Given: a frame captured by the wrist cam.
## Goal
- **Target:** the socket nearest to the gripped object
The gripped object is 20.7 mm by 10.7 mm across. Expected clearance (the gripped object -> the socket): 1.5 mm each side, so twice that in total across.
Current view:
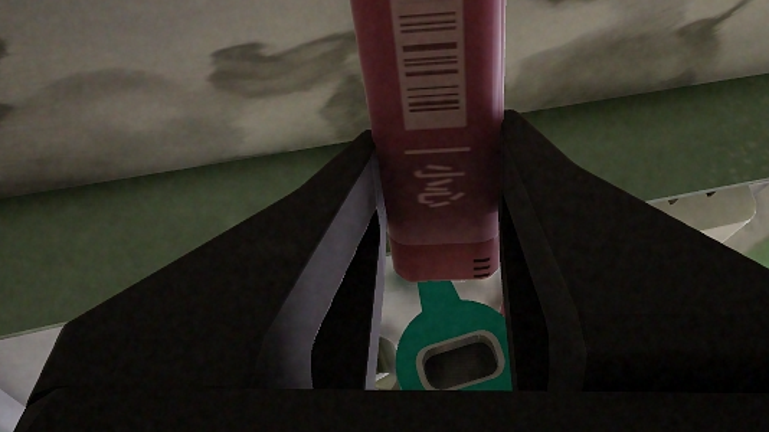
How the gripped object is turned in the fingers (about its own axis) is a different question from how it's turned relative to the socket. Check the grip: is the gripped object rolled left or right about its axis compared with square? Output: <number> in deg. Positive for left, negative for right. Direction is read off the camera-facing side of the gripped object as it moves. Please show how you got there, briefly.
Across its leading end, its midline runs from (397,266) to (496,262)
Square in the fingers, that would run from (397,265) to (497,263)
So it's rolled about 2° right
Answer: -2
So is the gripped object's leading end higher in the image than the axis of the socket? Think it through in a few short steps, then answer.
Leading end at (446,264), socket at (460,361)
Gap along the axis ≈ 107.8 mm
Pushed straight in, it lands at (459,371)
Its miss has a component of 9.3 px down in the image
Scale that way ≈ 3.12 px/mm
Offset = 9.3 / 3.12 = 3.0 mm
Answer: No
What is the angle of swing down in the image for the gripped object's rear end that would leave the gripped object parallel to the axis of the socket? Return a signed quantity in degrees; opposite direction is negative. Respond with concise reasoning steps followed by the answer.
Leading end at (446,264)
50 mm back along its center line: (432,72)
If it were straight, that would be at (433,149)
The difference has a component of 83.2 px up in the image
At about 6.22 px/mm, that's 83.2 / 6.22 = 13.4 mm
Its rear end leans asin(13.4 / 50) = 16° that way, so its leading end points down in the image
Answer: 16
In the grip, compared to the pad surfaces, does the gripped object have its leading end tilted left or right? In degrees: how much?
Right, 1°
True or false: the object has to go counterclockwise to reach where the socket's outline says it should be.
True.
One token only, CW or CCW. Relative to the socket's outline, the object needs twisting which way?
CCW
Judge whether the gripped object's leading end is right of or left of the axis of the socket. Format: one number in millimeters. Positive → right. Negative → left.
-0.3
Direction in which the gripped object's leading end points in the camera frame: [0.12, 0.59, 0.80]
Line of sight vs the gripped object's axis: 34°
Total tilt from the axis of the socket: 16°
